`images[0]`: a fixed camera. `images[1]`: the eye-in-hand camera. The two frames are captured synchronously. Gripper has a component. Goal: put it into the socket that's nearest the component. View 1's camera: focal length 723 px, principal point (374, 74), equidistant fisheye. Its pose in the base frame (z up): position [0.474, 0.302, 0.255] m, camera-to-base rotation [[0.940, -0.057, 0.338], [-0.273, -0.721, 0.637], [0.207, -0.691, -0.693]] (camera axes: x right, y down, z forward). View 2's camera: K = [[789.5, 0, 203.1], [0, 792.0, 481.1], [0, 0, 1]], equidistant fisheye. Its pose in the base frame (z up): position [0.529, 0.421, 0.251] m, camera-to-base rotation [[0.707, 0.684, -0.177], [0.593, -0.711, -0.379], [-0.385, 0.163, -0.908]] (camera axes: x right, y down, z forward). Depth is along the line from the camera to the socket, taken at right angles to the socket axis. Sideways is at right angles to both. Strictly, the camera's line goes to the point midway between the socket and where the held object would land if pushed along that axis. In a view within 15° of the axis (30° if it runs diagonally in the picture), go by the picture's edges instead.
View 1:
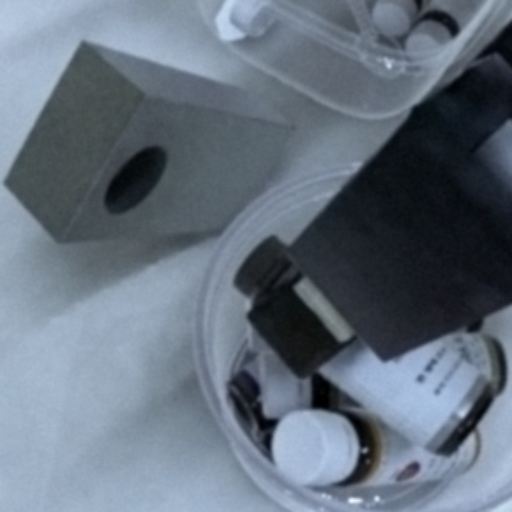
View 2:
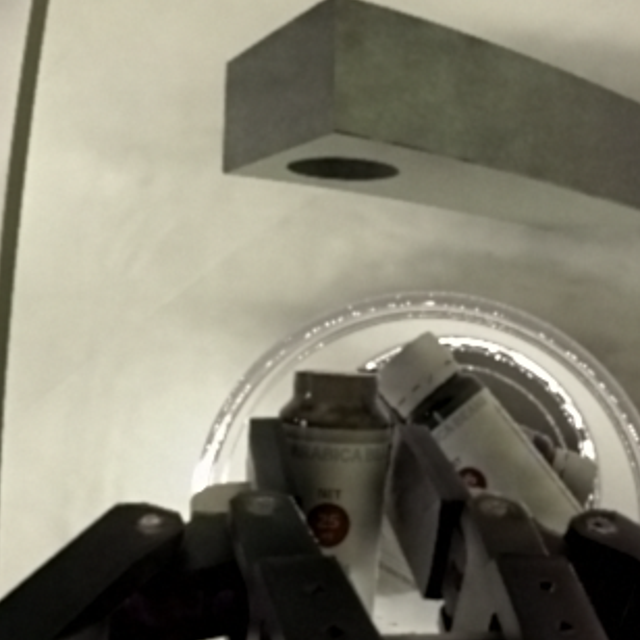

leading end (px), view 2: (336, 371)
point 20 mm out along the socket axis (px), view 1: (184, 223)
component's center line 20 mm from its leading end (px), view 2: (330, 465)
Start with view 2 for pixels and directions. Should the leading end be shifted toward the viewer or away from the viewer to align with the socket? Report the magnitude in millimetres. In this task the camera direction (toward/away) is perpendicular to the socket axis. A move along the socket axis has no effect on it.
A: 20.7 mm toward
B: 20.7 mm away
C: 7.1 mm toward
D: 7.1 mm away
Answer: D
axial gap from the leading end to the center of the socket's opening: 44.8 mm
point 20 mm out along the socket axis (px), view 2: (340, 258)
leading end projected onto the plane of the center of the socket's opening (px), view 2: (344, 162)
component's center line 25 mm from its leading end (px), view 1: (329, 320)
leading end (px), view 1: (255, 261)
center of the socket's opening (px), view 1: (136, 180)
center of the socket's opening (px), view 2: (342, 169)
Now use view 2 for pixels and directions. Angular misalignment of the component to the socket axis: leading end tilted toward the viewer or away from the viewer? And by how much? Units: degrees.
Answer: 0 deg
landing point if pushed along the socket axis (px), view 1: (140, 163)
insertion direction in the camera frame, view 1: [-0.79, -0.54, 0.30]
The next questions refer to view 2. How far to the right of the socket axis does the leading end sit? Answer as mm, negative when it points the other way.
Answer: 0.3
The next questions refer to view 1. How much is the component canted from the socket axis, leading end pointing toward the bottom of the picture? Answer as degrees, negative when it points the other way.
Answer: 0
